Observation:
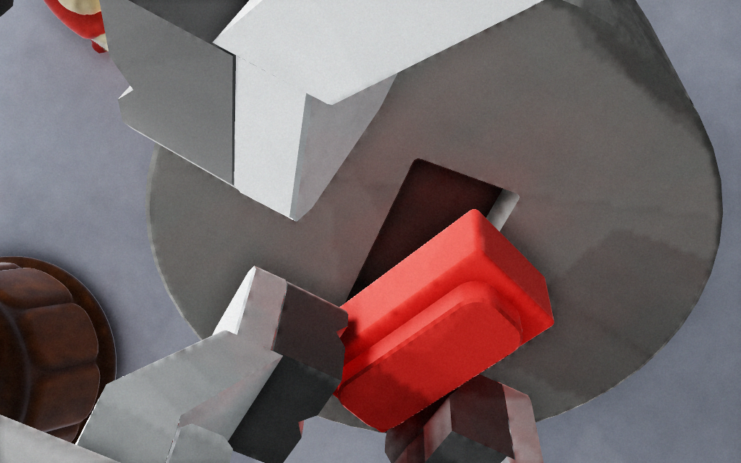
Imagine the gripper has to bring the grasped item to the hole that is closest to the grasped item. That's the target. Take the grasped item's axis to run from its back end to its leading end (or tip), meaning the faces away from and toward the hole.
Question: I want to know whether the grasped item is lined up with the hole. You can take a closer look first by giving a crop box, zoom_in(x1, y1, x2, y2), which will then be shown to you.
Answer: zoom_in(250, 53, 660, 463)
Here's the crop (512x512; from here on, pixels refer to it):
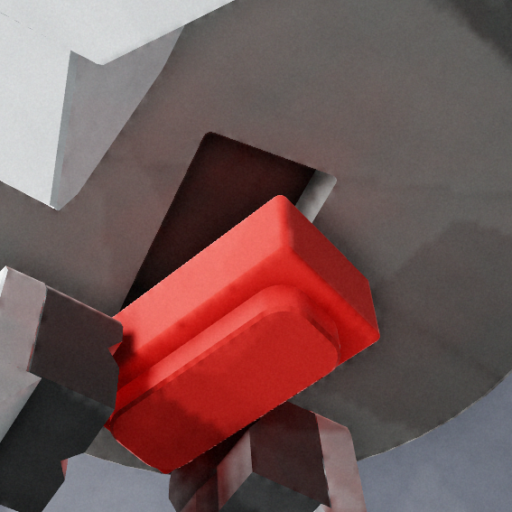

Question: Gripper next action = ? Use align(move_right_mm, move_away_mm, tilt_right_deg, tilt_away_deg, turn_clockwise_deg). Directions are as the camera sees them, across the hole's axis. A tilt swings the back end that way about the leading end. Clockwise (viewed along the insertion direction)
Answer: align(-0.3, -0.6, -1, 5, -26)

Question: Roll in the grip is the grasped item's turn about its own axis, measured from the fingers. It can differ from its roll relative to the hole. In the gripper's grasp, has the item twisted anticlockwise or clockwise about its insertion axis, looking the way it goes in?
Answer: Clockwise

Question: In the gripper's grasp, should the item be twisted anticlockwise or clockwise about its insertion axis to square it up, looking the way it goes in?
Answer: Anticlockwise

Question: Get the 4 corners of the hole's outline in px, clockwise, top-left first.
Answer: [206, 130], [339, 177], [230, 358], [114, 321]

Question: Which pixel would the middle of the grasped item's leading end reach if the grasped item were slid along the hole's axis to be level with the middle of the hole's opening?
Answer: [221, 257]
